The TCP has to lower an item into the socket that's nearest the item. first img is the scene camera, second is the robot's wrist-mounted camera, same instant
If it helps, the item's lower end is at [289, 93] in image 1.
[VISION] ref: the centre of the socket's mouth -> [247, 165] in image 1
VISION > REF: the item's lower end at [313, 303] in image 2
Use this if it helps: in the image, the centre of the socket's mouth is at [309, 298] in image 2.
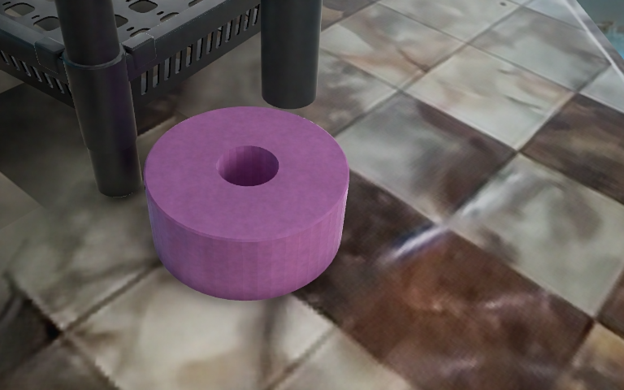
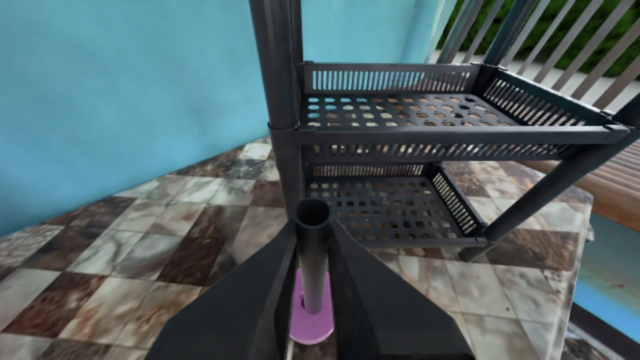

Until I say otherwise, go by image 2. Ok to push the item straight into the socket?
No. Move the item 5.4 mm left and 12.7 mm up in the image. Then guide it straight in.
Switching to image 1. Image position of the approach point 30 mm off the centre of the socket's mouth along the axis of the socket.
[247, 95]
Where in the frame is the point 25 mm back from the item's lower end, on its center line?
[290, 20]
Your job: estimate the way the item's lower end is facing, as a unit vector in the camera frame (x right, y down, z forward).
[-0.05, 0.73, 0.68]
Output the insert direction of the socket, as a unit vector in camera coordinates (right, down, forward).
[-0.06, 0.72, 0.69]
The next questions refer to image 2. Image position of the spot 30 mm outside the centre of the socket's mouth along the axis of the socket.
[308, 290]
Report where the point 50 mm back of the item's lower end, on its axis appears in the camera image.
[313, 284]
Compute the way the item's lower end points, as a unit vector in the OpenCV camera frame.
[-0.02, 0.73, 0.69]
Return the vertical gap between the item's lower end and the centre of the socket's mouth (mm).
33.6 mm
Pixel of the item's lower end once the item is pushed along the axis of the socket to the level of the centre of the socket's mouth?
[314, 312]
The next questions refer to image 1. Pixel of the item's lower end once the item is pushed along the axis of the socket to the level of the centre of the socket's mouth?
[285, 172]
